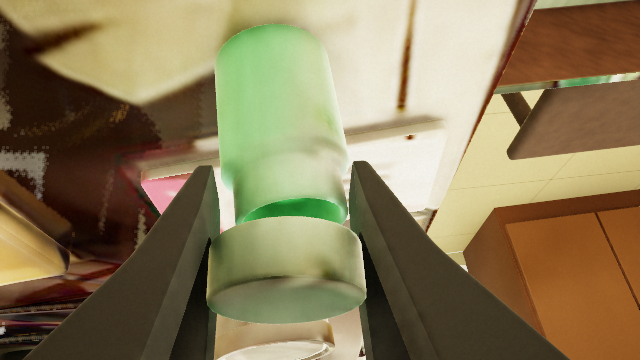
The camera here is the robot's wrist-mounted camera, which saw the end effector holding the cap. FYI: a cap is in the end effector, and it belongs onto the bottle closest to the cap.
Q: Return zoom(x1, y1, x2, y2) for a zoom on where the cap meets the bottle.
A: zoom(140, 30, 410, 300)
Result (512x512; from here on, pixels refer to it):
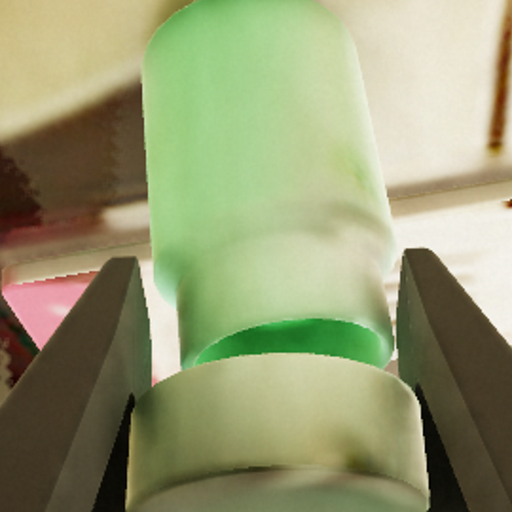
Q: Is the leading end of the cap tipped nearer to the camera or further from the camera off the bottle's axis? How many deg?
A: 1° further
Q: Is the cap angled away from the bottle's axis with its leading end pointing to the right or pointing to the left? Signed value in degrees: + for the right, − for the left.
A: +5
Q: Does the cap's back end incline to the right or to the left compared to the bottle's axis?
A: left
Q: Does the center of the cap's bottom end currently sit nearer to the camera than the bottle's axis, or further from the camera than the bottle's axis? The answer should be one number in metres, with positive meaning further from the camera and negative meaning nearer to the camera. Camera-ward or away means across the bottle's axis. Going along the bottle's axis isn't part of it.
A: -0.008
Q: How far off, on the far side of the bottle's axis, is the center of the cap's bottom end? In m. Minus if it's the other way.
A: -0.008
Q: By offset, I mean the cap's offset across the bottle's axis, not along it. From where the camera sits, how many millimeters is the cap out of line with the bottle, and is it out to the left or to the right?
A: 2 mm, to the left
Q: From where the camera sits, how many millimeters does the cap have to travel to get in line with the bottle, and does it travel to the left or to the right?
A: 2 mm, to the right
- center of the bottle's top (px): [289, 366]
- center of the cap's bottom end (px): [277, 414]
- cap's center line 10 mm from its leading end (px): [279, 509]
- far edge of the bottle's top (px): [294, 407]
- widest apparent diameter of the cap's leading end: 287 px
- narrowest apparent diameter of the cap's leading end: 113 px
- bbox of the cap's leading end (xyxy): [131, 350, 418, 464]
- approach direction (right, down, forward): [-0.15, -0.86, 0.49]
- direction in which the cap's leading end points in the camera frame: [-0.06, -0.86, 0.51]
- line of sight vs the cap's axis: 67°
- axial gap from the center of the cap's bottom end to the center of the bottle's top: 0.009 m
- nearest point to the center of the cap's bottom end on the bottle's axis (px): [299, 439]
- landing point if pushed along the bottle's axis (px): [267, 337]
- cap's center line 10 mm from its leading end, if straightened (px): [288, 509]
